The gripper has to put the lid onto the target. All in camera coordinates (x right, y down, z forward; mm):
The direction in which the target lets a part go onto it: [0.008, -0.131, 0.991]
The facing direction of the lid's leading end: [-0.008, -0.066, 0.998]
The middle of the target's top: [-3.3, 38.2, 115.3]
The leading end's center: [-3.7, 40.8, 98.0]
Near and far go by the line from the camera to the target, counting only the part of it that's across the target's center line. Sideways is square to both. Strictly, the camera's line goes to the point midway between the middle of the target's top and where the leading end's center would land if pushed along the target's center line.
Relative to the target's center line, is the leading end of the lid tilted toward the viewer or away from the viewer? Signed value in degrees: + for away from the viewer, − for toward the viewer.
4

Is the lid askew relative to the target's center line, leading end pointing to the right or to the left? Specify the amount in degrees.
Left, 1°

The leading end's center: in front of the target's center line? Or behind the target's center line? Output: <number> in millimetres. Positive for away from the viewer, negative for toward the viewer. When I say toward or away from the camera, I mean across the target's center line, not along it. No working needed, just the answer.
0.4

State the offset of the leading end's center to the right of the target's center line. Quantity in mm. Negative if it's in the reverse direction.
-0.2
